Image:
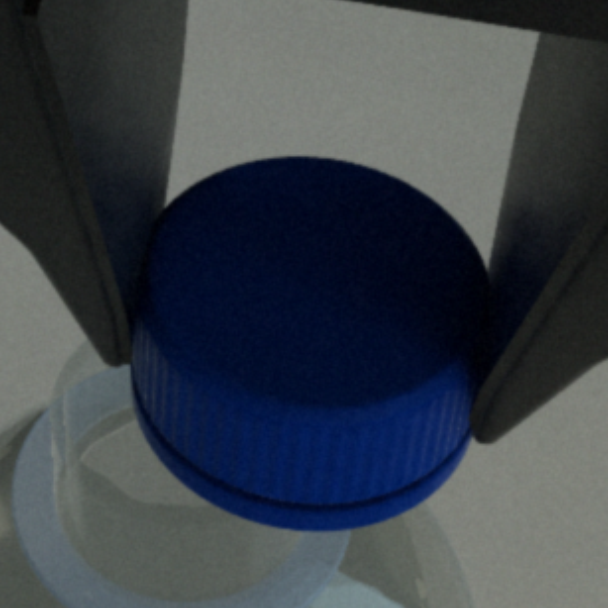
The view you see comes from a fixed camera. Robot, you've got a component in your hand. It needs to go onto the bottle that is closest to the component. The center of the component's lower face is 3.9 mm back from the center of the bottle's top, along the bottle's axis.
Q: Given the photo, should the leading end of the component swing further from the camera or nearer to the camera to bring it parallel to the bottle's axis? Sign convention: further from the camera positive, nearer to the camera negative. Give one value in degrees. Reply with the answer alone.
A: 1
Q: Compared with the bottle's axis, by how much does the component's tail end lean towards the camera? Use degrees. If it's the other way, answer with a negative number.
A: -1
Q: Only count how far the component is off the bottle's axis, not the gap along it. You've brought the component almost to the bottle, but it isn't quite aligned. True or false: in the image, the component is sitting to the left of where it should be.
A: False
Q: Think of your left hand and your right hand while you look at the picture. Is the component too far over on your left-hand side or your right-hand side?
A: It's too far over on the right-hand side.
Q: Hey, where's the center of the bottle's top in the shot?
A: (182, 411)
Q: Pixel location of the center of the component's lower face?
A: (301, 388)
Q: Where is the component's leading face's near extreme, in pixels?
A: (297, 532)
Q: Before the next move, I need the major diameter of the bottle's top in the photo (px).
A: 267 px
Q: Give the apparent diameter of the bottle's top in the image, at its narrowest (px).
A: 215 px
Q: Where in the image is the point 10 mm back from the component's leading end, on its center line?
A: (308, 315)
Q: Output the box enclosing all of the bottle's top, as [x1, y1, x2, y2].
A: [51, 308, 316, 524]
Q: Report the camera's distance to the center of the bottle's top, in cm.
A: 19.2 cm
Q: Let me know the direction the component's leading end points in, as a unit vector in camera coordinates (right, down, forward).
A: [0.05, 0.75, 0.66]
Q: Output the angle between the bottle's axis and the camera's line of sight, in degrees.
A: 36°
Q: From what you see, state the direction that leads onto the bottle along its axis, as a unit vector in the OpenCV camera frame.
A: [0.06, 0.74, 0.67]
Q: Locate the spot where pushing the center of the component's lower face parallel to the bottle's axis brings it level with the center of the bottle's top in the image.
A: (299, 414)
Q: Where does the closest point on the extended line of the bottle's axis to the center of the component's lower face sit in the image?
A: (182, 385)
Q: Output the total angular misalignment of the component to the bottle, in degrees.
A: 1°
